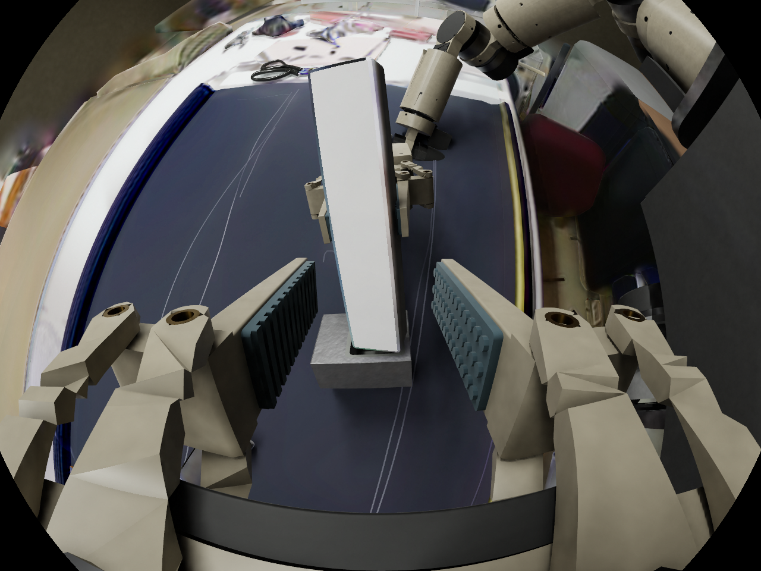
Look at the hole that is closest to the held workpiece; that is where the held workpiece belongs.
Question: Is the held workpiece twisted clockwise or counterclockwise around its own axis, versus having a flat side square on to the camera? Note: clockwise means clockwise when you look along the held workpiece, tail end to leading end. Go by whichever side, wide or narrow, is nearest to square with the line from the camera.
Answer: clockwise
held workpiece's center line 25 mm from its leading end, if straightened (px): [377, 318]
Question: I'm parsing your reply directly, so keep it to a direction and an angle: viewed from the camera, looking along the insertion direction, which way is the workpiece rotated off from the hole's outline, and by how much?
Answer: clockwise 13°
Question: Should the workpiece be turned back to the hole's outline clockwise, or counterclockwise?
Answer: counterclockwise
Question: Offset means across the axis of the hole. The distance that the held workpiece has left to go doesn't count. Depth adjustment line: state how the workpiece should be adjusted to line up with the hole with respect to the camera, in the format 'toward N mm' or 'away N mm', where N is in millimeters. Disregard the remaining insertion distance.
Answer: away 4.0 mm
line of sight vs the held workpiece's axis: 50 deg
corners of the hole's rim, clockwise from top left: [352, 331], [399, 329], [400, 353], [349, 355]
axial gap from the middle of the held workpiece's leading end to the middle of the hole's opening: 4.2 mm
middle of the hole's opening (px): [375, 341]
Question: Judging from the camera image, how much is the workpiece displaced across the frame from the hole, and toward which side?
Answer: 4.6 mm toward the right
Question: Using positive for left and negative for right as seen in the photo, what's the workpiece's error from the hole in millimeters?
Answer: -4.6 mm
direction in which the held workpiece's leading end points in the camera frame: [0.10, 0.87, 0.48]
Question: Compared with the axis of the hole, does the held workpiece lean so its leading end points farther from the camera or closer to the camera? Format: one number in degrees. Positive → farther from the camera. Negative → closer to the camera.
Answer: -5
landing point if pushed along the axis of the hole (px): [380, 344]
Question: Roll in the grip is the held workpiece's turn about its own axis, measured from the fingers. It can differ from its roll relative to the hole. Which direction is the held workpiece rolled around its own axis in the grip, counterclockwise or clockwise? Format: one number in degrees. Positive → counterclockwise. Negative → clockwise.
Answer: -12
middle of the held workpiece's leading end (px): [380, 340]
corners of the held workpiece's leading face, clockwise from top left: [362, 329], [406, 332], [400, 353], [353, 349]
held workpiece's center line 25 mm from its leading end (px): [377, 316]
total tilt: 5 deg
